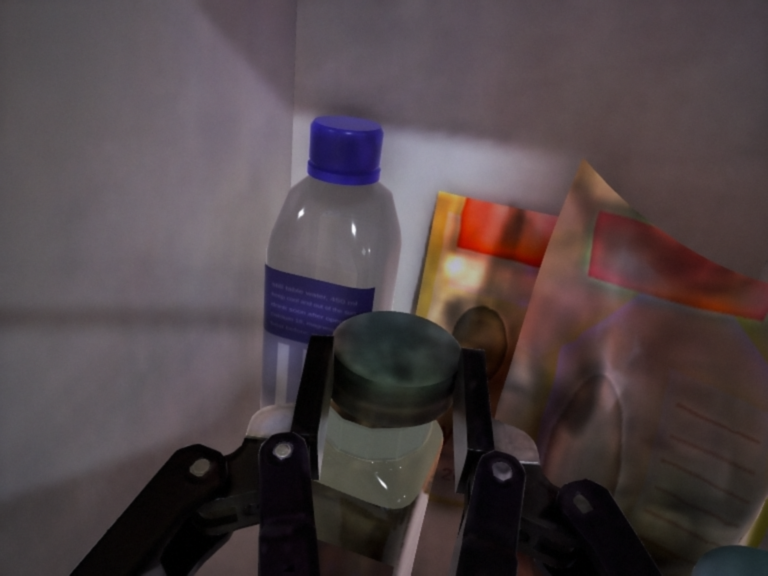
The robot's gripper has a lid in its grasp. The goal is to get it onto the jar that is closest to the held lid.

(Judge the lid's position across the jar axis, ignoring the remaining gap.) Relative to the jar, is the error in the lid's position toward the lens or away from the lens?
Away from the lens
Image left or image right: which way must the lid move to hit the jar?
Image left
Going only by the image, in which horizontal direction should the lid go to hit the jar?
Leftward
